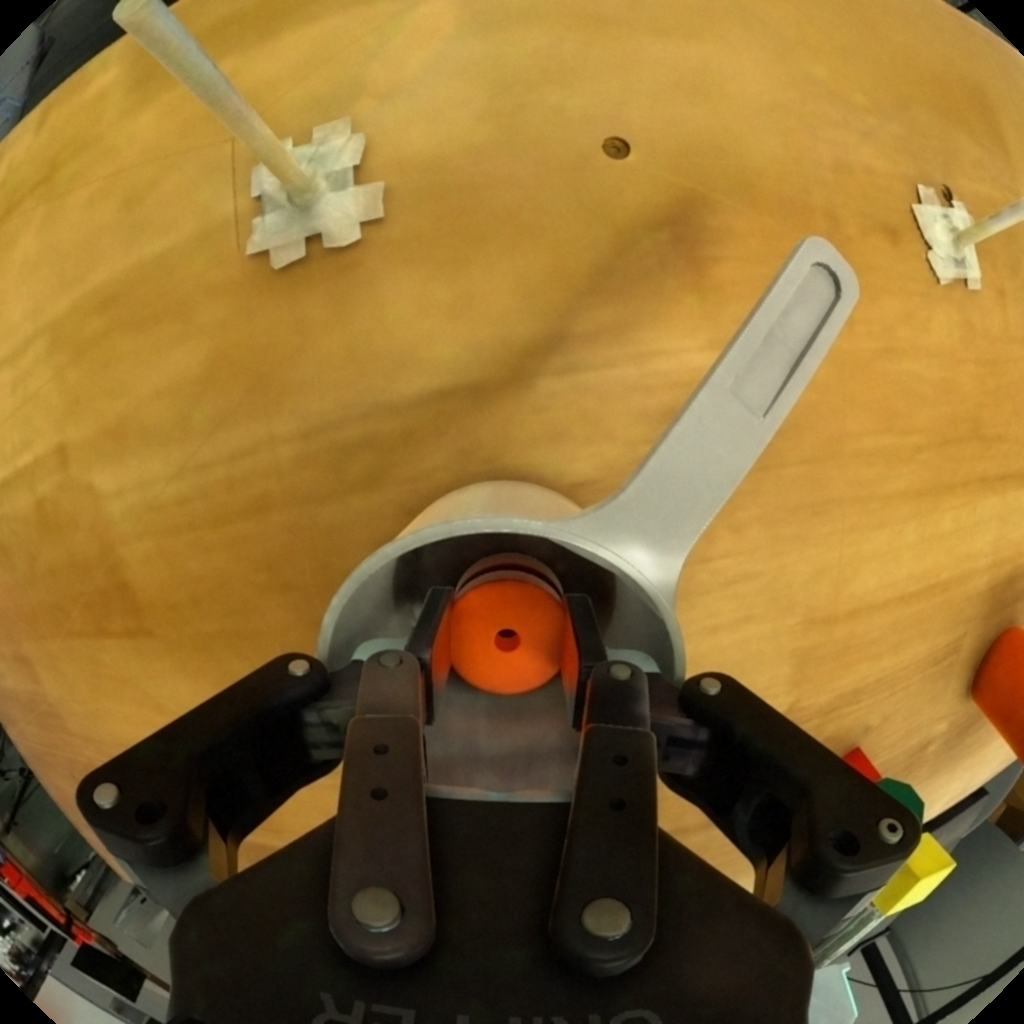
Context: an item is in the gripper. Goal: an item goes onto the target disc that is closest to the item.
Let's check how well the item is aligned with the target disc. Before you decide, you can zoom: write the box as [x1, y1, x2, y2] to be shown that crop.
[400, 490, 620, 710]
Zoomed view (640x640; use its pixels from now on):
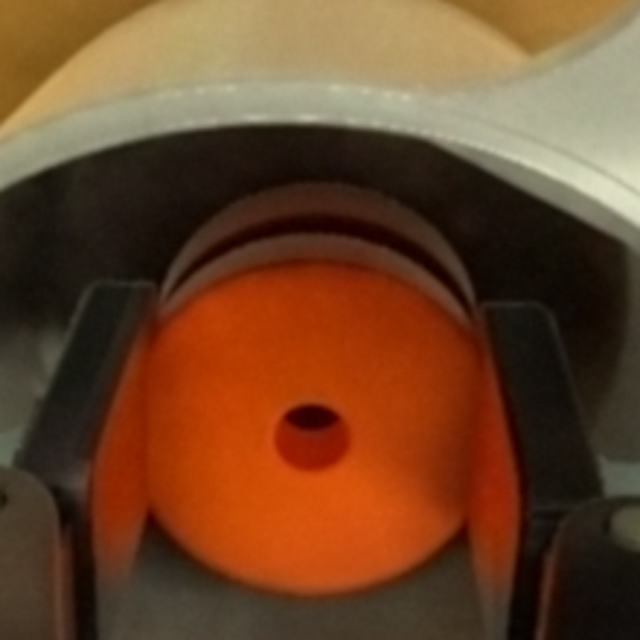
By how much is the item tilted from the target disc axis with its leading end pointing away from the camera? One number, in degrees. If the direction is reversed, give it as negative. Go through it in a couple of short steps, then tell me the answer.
Leading end at [312, 398]
10 mm back along its center line: [311, 438]
If it were straight, that would be at [311, 449]
The difference has a component of 10.7 px towards the camera
At about 8.52 px/mm, that's 10.7 / 8.52 = 1.3 mm
Its back end leans asin(1.3 / 10) = 7° that way, so its leading end points away from the camera
Answer: +7
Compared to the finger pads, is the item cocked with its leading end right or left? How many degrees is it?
left, 1°
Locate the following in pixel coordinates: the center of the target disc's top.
[315, 372]
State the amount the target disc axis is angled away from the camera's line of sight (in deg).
29°
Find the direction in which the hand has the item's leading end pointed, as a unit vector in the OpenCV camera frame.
[0.00, -0.16, 0.99]
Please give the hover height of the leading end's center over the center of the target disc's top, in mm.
5.7 mm
